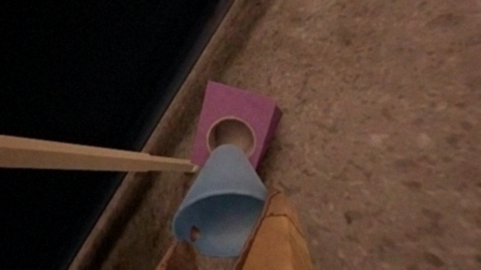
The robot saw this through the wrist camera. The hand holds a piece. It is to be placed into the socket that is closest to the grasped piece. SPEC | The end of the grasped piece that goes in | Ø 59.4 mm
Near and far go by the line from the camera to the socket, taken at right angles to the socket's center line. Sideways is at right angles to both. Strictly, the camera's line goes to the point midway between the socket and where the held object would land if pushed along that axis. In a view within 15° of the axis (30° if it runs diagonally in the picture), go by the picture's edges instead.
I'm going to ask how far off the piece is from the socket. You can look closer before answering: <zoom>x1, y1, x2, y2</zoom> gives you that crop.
<zoom>140, 100, 310, 270</zoom>
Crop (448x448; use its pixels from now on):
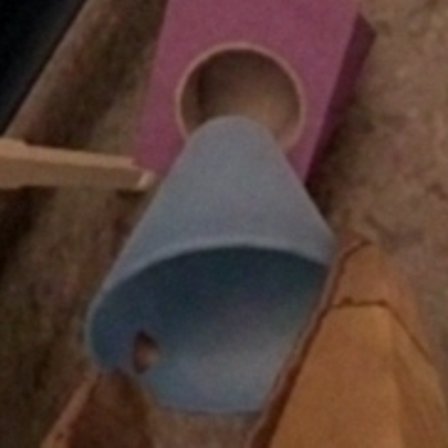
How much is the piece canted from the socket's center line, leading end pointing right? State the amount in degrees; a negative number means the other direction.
-14
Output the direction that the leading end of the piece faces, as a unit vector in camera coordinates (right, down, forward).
[-0.07, -0.48, 0.87]
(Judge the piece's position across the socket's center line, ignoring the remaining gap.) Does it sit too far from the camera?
Yes.
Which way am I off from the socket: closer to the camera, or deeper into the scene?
Deeper into the scene.
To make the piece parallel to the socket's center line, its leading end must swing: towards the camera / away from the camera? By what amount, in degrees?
13 deg away
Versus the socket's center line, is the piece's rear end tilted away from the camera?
Yes
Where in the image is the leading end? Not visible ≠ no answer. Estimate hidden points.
[231, 151]
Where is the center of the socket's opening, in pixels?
[239, 108]
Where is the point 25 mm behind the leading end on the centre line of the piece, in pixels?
[231, 186]
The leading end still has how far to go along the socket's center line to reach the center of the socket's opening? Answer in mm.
Unclear from this far: probably 11 to 34 mm. A closer look would help.
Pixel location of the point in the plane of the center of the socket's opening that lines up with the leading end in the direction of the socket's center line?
[236, 140]
